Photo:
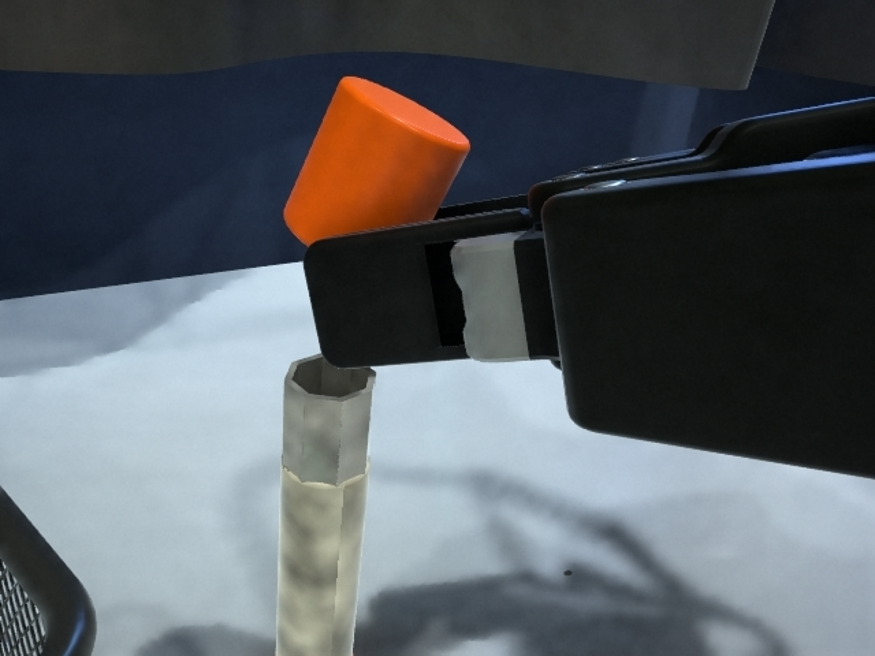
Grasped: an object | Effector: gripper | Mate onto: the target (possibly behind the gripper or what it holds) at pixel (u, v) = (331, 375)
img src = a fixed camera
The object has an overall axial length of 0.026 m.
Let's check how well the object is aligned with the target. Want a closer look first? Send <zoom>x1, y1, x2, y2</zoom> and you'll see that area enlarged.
<zoom>100, 0, 570, 470</zoom>
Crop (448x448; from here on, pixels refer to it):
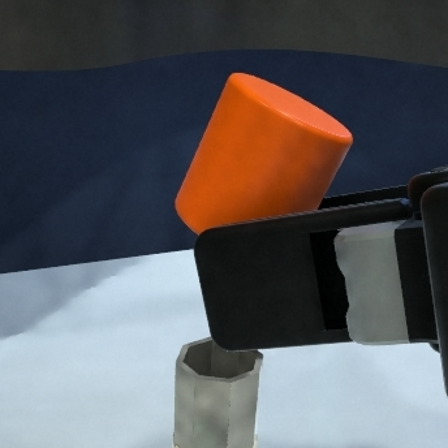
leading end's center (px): [233, 231]
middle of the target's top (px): [220, 357]
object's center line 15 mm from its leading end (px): [266, 161]
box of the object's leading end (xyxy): [173, 197, 290, 266]
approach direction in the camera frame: [-0.11, 0.88, 0.46]
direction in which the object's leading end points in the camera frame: [-0.46, 0.80, 0.38]
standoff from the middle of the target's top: 30.7 mm
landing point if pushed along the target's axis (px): [226, 366]
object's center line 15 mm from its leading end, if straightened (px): [237, 153]

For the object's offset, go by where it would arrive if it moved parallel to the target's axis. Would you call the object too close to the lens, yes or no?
Yes

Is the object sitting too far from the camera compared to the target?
No

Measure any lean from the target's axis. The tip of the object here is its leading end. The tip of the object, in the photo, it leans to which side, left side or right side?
left

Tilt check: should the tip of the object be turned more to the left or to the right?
right
